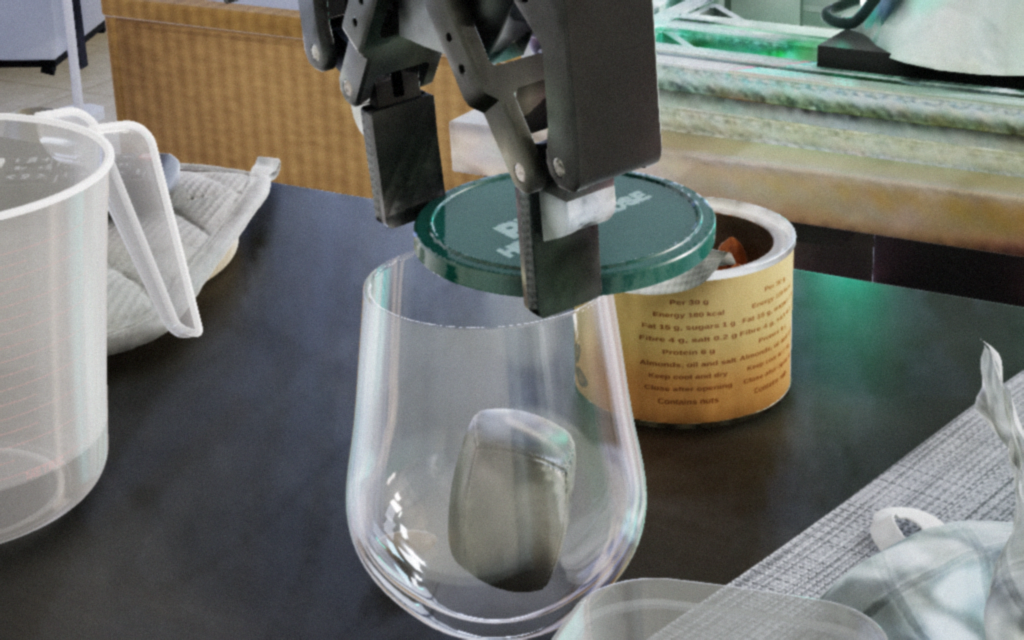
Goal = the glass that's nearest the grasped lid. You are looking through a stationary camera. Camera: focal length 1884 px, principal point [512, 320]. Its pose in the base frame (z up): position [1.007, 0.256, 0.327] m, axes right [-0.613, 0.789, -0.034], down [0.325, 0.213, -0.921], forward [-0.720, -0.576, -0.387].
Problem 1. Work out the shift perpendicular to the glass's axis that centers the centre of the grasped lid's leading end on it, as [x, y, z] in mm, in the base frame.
[28.5, -6.5, 0.0]
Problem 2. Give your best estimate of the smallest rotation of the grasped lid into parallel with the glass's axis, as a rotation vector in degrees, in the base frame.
[1, -2, 0]
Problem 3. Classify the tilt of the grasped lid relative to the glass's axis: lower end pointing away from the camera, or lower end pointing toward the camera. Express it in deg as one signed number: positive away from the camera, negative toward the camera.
2
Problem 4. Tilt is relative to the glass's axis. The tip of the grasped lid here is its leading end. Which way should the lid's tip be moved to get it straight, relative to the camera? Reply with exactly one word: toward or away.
toward
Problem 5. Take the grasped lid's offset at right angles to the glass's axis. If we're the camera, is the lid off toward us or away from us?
away from us
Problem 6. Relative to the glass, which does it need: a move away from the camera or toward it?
toward
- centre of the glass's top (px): [487, 280]
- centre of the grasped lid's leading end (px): [564, 237]
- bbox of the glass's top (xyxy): [363, 237, 610, 329]
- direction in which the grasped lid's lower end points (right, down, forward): [0.04, 0.91, 0.42]
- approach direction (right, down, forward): [0.03, 0.92, 0.39]
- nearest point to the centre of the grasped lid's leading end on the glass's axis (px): [486, 262]
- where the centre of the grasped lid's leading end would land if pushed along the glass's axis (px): [564, 255]
